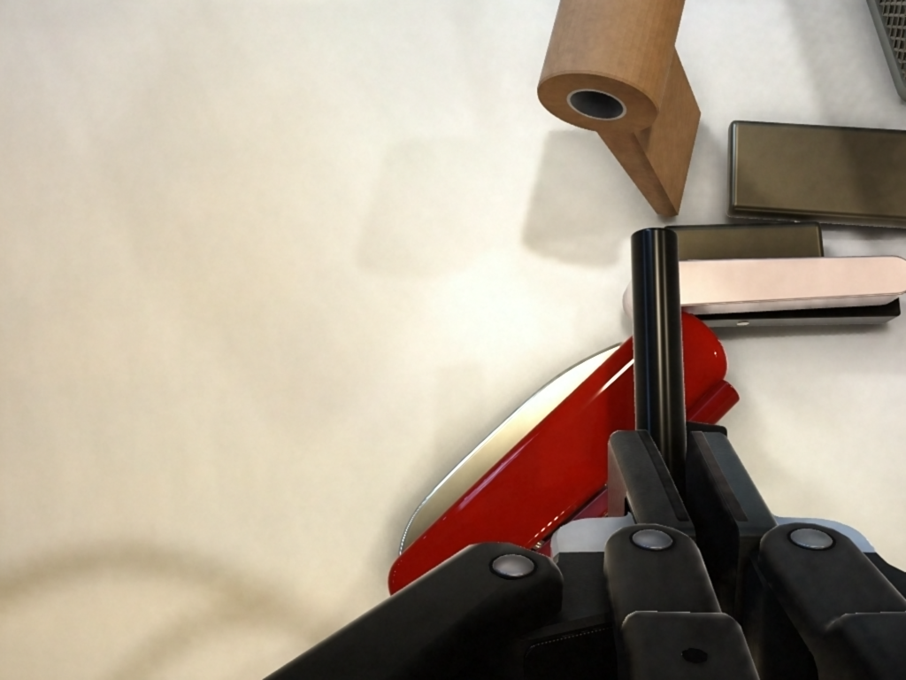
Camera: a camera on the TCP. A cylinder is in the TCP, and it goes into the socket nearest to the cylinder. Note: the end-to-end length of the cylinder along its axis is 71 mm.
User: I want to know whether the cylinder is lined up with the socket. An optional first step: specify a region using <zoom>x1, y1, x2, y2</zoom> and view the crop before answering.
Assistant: <zoom>370, 0, 860, 490</zoom>
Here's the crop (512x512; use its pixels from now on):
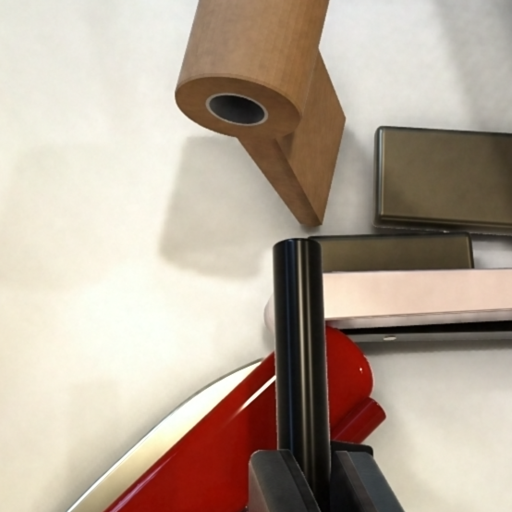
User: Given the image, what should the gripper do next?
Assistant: Tilt the cylinder's back end 14° left, pivoting on its leading end. Move the cylinder 16.1 mm left and 1.7 mm toward the camera. Then guide it straight in.
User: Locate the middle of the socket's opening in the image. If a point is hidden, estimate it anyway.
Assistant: (236, 109)
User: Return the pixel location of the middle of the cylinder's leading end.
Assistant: (296, 245)
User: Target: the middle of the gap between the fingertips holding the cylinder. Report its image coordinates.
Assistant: (306, 507)
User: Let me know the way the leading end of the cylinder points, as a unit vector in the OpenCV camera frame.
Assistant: [0.02, -0.97, 0.23]
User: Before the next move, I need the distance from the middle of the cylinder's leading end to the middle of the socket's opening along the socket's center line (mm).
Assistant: 22.4
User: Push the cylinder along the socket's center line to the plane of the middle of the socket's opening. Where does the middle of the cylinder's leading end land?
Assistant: (322, 131)
